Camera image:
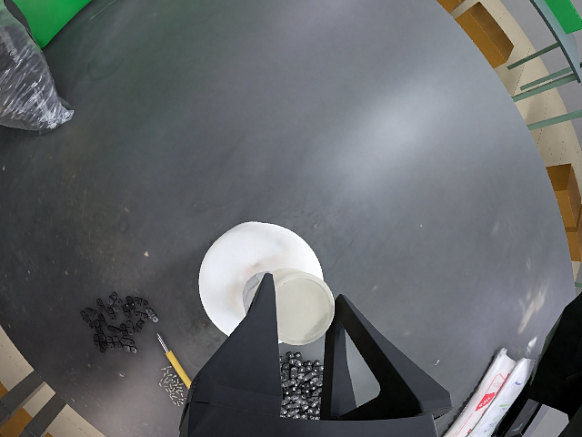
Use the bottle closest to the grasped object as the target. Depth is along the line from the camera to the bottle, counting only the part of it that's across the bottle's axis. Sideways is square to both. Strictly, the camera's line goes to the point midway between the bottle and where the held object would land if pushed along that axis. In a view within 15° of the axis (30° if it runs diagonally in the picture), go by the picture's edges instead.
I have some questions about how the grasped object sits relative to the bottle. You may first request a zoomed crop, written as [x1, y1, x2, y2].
[220, 230, 380, 390]
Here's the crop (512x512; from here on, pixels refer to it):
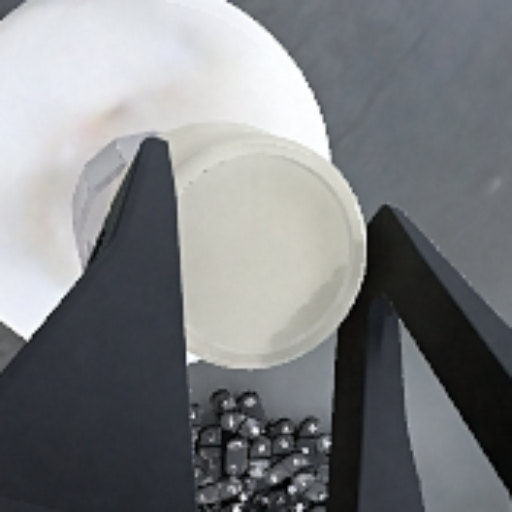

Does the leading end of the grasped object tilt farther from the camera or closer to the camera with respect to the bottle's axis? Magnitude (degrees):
farther, 6.9°

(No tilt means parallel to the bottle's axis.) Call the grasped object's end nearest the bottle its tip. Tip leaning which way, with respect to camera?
Away from the camera.
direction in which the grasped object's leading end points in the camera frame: [-0.26, 0.16, 0.95]
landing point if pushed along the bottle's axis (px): [209, 221]
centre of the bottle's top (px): [162, 238]

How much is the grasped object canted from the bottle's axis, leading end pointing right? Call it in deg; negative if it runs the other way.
-6.9

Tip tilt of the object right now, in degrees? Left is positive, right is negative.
+6.9°
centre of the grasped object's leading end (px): [215, 231]
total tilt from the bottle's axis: 9.7°
